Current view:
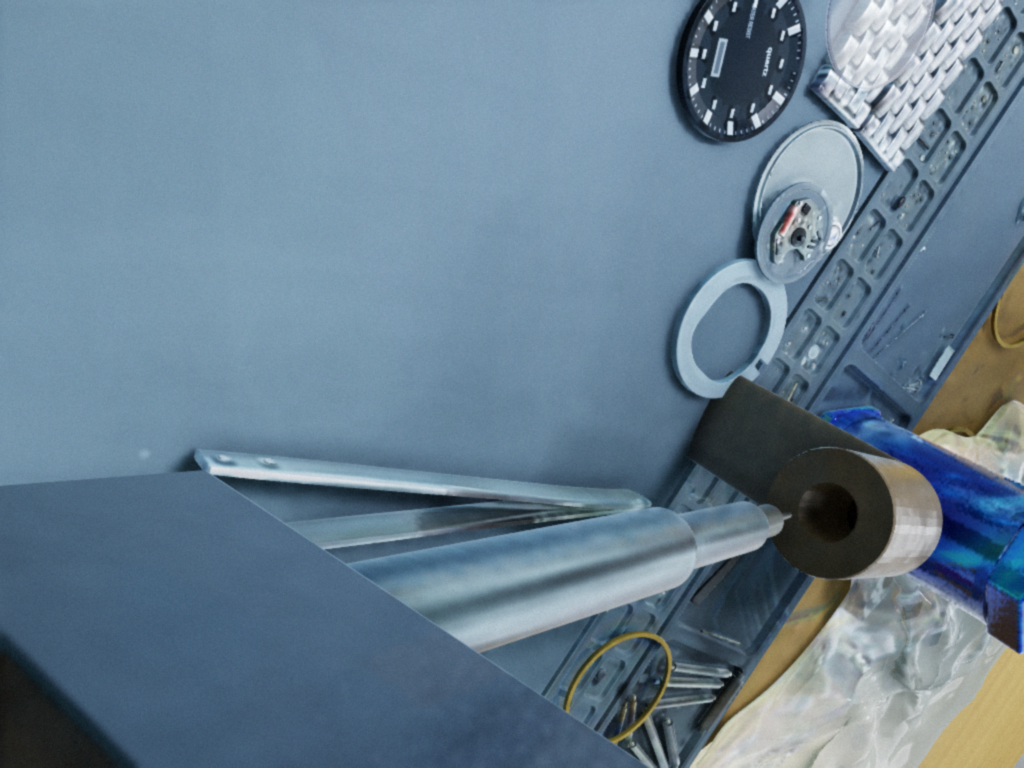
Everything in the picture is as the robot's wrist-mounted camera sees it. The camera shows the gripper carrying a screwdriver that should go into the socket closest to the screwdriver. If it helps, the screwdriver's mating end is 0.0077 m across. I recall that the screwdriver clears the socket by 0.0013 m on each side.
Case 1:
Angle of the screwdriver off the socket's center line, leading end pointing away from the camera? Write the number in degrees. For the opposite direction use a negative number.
2

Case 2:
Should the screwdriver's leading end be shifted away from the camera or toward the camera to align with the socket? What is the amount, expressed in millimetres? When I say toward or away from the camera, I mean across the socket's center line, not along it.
3.9 mm toward

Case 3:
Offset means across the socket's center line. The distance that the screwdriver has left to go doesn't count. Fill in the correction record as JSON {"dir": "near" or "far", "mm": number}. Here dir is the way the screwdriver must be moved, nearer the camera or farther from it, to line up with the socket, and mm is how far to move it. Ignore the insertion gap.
{"dir": "near", "mm": 3.9}

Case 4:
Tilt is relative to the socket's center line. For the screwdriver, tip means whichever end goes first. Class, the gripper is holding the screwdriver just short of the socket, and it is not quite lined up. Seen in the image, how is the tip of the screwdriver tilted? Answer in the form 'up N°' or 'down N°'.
up 7°

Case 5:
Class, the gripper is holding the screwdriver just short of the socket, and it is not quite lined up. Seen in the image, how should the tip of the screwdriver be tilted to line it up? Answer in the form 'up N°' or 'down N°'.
down 7°
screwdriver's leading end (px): [789, 515]
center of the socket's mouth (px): [827, 512]
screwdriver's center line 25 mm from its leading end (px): [727, 530]
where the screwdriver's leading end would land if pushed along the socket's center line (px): [805, 516]
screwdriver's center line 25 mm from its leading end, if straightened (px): [723, 510]
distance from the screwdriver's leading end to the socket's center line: 4.0 mm
